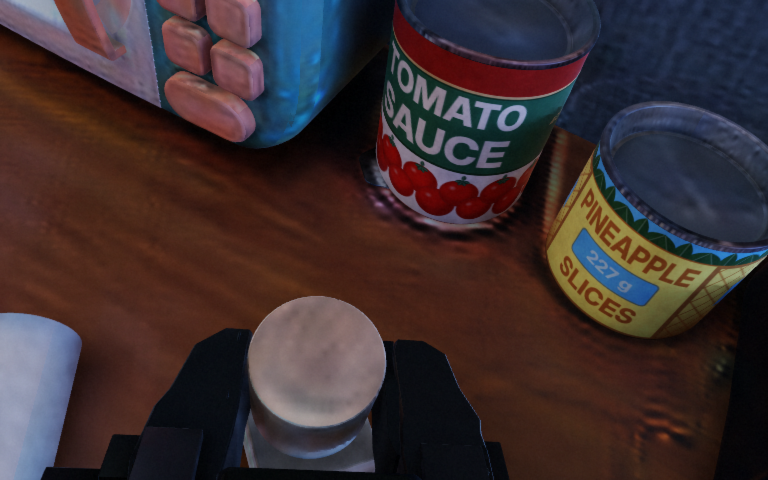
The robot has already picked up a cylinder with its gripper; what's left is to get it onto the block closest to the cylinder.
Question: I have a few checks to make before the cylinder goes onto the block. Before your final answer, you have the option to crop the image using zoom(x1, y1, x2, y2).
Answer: zoom(200, 210, 470, 480)
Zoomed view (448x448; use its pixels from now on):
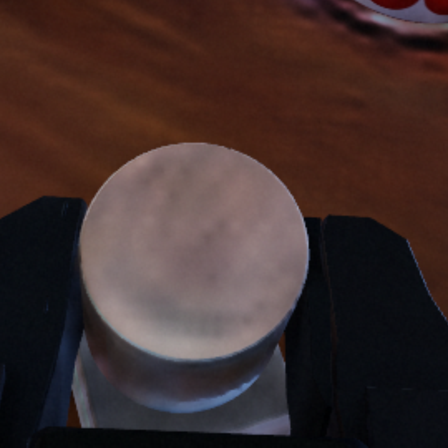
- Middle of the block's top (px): (180, 351)
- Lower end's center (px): (183, 312)
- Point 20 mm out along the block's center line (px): (185, 301)
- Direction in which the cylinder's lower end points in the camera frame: [-0.15, 0.50, 0.85]
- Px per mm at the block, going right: 6.3
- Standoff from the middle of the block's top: 10.8 mm
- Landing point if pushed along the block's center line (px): (180, 339)
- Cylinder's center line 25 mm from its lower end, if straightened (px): (191, 240)
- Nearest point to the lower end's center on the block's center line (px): (183, 325)

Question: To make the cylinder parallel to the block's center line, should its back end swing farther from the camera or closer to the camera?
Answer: Farther

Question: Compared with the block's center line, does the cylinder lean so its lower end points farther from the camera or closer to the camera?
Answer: Farther

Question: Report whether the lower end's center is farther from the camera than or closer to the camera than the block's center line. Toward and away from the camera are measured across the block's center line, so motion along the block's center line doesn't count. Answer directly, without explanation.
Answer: Farther

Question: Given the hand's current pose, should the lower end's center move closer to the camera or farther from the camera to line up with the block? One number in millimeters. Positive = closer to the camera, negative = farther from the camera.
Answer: 2.0
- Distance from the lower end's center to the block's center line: 2.0 mm
